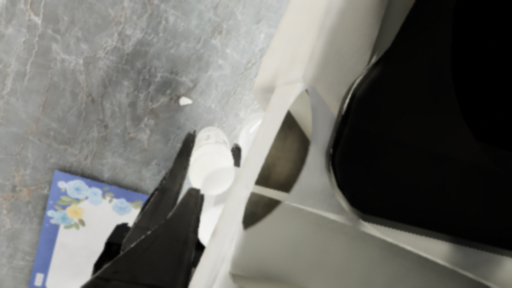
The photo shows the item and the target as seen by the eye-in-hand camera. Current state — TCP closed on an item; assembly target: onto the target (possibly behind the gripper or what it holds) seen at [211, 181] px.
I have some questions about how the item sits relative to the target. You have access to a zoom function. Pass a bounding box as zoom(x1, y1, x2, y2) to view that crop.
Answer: zoom(160, 130, 270, 240)
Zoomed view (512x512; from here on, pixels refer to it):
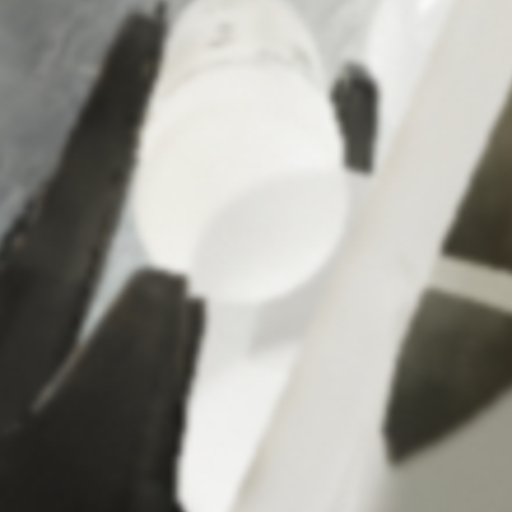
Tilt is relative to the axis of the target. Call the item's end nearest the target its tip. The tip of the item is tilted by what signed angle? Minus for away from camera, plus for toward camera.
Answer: +4°
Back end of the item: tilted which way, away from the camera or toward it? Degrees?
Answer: Away from the camera, 4°
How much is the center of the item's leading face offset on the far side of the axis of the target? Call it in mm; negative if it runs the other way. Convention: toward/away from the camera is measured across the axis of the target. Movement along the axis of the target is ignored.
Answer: -2.1
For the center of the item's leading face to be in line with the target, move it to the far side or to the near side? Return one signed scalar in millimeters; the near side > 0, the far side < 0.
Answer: -2.1
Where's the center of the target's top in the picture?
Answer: [240, 238]
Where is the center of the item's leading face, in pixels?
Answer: [317, 278]
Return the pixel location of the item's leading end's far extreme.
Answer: [311, 382]
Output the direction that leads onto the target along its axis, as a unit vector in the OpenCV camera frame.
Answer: [-0.09, -0.36, 0.93]
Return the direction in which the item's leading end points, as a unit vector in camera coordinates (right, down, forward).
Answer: [-0.09, -0.42, 0.90]
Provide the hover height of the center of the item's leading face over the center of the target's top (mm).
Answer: 11.9
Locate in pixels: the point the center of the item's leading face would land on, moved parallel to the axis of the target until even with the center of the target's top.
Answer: [316, 222]
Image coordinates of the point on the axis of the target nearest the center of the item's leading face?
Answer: [234, 295]
